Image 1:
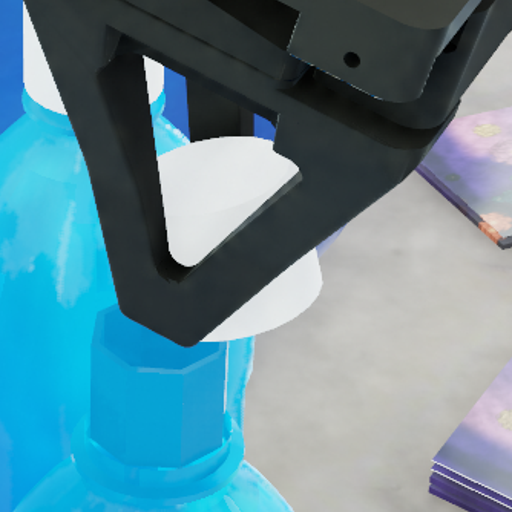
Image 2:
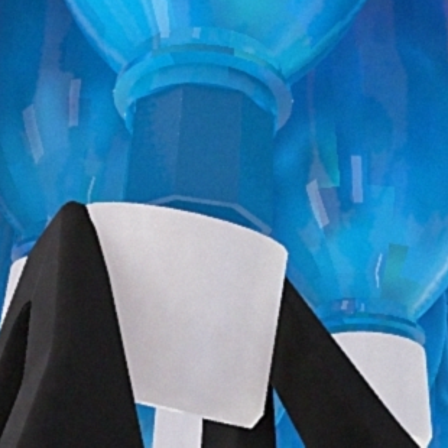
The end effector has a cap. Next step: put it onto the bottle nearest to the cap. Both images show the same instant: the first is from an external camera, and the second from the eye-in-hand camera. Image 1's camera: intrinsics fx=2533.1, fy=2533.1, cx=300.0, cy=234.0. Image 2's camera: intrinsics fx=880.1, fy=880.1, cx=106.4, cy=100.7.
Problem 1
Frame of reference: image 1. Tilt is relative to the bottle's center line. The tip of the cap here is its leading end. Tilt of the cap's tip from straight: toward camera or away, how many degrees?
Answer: Toward, 6°
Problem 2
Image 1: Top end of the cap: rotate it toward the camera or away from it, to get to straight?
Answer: Toward
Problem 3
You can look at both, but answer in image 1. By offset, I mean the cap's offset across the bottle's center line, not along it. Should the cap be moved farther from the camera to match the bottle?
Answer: No
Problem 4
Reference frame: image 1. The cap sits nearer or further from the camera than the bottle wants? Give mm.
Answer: Further, 2.8 mm.
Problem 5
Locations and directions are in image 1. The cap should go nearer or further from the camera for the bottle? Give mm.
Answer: Nearer, 2.8 mm.
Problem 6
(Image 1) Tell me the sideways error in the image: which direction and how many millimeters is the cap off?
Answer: Right, 13.0 mm
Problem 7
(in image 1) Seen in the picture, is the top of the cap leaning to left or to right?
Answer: left
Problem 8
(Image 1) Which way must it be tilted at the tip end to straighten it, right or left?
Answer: left
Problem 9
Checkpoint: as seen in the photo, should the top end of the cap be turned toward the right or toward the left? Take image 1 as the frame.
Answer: right
